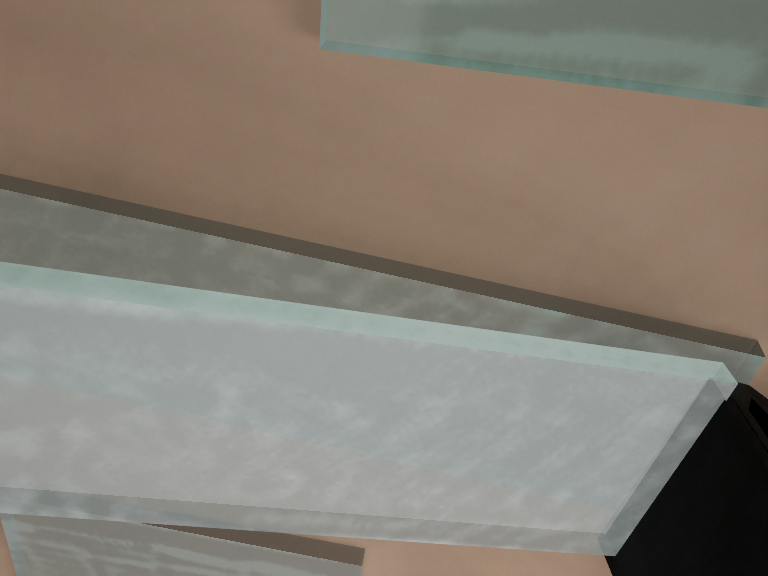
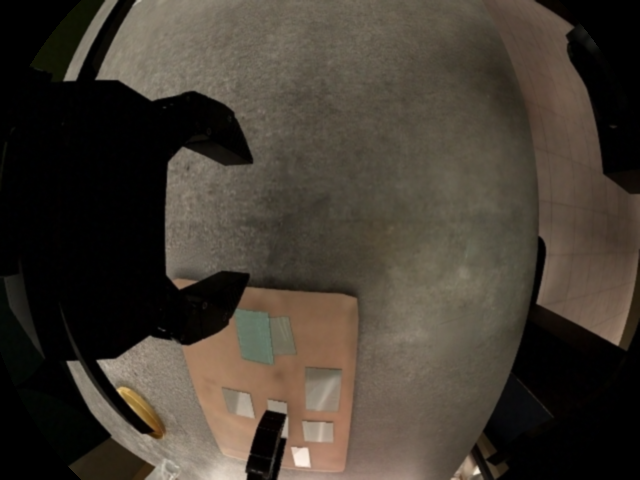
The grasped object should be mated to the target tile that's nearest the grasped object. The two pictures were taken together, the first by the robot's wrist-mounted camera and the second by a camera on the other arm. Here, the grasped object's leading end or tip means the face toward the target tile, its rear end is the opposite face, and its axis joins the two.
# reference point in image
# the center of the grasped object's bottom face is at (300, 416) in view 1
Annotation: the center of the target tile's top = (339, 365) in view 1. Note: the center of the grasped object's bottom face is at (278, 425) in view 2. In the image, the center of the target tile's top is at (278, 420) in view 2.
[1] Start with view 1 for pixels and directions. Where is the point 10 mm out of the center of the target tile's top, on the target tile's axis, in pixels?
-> (322, 430)

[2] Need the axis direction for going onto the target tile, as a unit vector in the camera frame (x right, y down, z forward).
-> [0.13, -0.57, 0.81]

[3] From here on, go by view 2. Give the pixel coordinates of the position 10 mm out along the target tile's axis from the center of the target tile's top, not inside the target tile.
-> (276, 424)

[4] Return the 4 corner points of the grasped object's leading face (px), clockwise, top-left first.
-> (267, 411), (288, 415), (288, 437), (270, 433)

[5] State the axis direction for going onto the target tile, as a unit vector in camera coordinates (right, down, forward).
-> [0.10, -0.08, 0.99]

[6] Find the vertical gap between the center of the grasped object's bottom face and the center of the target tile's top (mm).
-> 12.4 mm

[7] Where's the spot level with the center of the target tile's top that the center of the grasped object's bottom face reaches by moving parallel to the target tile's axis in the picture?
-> (280, 419)

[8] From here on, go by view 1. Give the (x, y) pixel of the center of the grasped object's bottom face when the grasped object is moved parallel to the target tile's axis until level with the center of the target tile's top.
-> (325, 336)

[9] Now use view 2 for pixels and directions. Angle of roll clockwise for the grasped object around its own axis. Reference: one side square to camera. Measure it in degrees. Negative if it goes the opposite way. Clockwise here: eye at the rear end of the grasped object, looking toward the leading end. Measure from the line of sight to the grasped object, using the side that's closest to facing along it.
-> -6.7

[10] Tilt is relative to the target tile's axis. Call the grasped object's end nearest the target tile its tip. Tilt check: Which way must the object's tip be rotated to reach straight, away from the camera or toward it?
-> The tip must be rotated 12.3° away from the camera.

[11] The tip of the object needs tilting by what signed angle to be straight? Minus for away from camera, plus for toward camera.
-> -12.3°

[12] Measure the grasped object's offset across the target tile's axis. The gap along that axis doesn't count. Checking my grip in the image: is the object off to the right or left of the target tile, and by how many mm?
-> Right, 3.2 mm

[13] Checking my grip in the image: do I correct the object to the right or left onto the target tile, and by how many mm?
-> Left, 3.2 mm

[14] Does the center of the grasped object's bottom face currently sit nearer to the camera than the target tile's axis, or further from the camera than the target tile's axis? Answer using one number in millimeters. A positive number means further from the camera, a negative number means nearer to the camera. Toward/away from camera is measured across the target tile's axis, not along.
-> -3.0

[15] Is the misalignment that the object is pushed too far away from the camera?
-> No

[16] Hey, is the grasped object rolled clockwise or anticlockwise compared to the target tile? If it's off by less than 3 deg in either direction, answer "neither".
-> clockwise

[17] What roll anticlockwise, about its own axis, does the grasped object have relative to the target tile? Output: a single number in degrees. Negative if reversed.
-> -3.7

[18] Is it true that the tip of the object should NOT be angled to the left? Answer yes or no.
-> yes

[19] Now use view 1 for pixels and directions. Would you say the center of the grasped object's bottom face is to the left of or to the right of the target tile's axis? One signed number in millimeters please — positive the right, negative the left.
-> -2.5

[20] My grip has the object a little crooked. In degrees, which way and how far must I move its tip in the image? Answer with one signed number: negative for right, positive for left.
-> -12.9°
